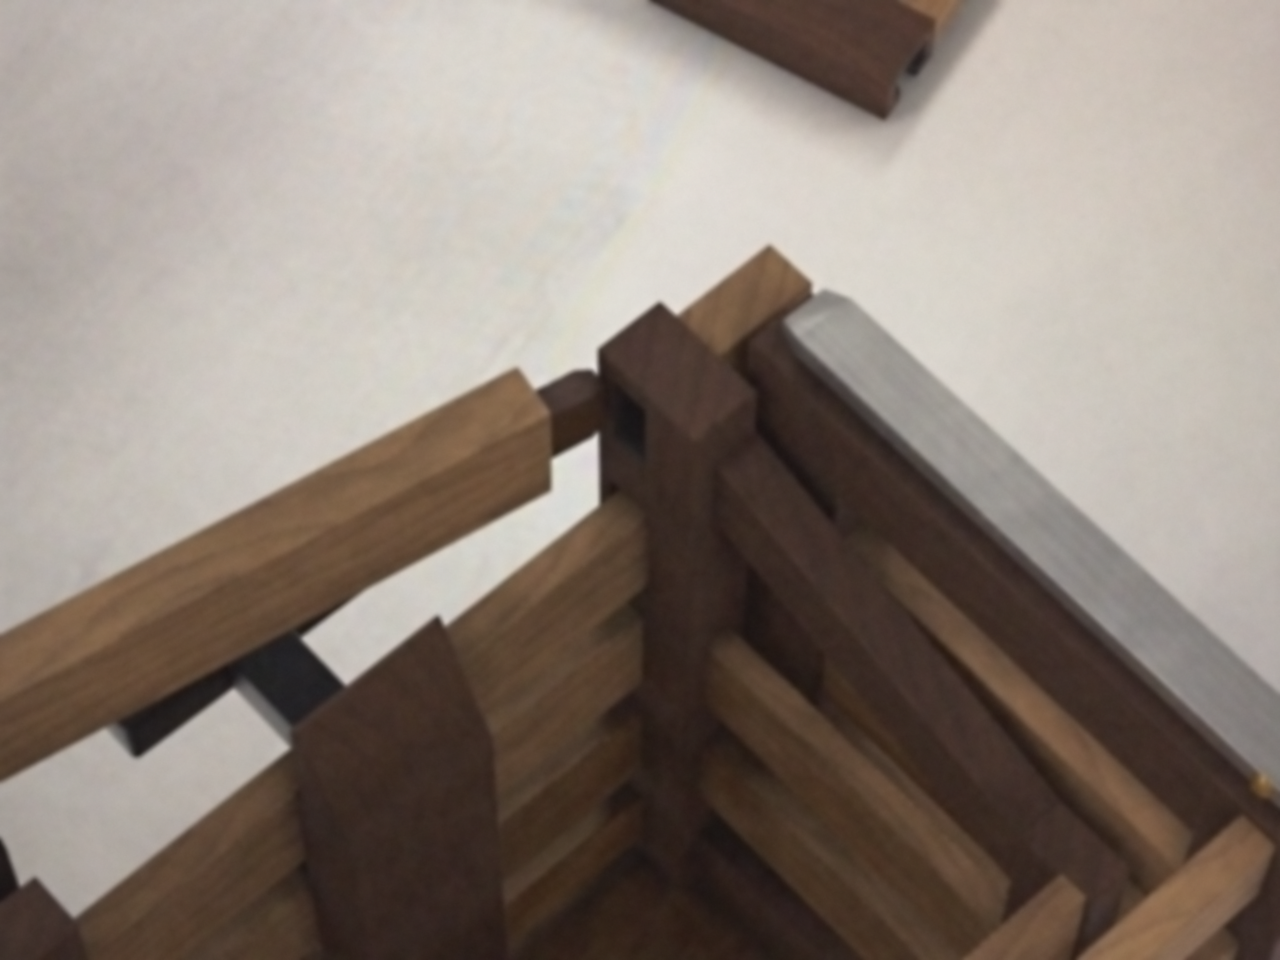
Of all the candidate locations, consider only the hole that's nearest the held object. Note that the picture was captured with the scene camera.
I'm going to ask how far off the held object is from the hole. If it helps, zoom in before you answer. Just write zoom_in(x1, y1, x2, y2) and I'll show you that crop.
zoom_in(310, 150, 730, 570)
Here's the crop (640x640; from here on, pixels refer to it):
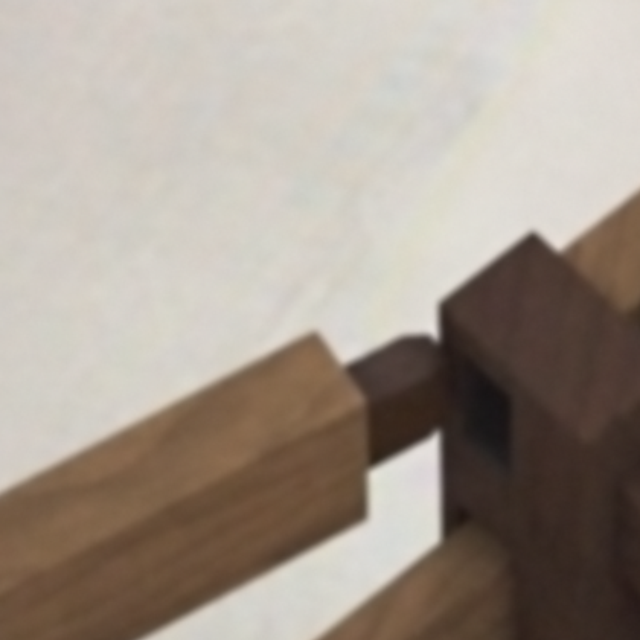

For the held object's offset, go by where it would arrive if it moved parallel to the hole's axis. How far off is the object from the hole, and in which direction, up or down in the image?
5.7 mm up

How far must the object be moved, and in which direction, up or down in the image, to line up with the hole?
5.7 mm down

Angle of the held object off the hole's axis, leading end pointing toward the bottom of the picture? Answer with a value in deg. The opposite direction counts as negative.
10

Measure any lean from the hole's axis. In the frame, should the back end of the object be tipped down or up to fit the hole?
down

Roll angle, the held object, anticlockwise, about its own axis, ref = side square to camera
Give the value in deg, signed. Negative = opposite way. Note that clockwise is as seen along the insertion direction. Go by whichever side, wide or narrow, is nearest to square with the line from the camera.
27

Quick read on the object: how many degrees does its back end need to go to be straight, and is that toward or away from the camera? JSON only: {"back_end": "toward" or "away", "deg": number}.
{"back_end": "toward", "deg": 4}

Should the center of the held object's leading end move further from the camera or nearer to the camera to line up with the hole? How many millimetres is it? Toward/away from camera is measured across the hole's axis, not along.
0.5 mm nearer

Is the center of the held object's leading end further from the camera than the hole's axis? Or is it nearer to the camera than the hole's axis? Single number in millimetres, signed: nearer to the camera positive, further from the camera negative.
-0.5
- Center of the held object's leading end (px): (440, 374)
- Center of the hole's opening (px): (486, 418)
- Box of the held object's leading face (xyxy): [427, 324, 453, 423]
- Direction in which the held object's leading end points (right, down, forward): [0.85, -0.45, 0.26]

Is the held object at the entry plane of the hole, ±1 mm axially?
Yes
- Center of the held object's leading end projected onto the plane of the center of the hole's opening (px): (446, 369)
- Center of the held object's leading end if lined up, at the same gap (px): (480, 422)
